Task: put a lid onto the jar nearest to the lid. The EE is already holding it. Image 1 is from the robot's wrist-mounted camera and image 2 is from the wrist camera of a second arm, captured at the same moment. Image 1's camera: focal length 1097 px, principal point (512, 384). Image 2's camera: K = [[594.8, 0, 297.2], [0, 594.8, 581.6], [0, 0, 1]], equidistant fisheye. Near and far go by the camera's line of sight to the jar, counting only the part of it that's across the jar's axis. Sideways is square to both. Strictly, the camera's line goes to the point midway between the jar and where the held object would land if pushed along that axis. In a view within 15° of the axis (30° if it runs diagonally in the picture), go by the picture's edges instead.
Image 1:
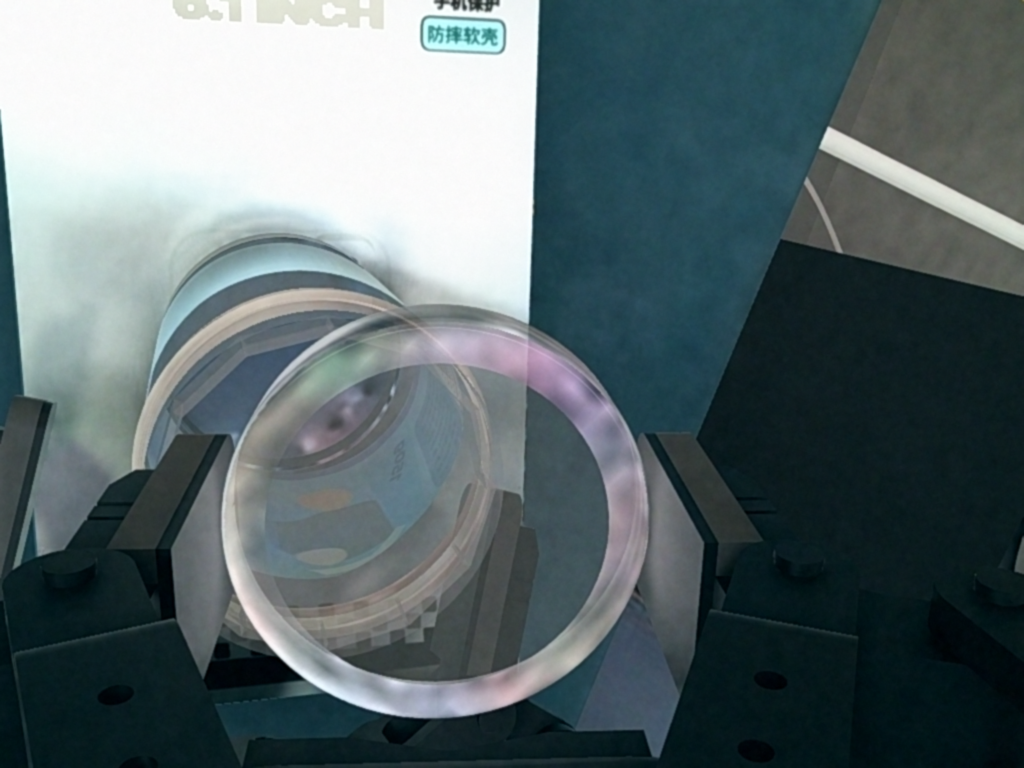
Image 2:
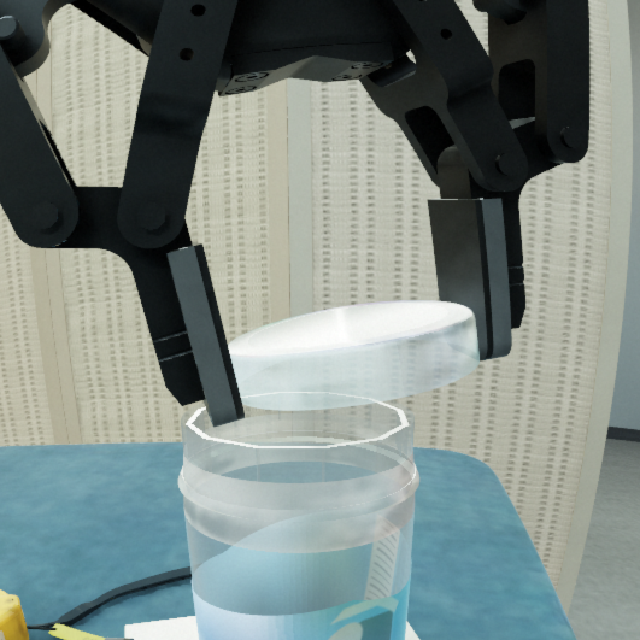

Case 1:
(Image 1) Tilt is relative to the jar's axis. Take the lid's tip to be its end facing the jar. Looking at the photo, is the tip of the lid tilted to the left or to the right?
To the right.

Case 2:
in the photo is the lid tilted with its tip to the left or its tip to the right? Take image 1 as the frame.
right

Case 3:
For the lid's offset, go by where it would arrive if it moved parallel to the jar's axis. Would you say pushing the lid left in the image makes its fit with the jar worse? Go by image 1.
No
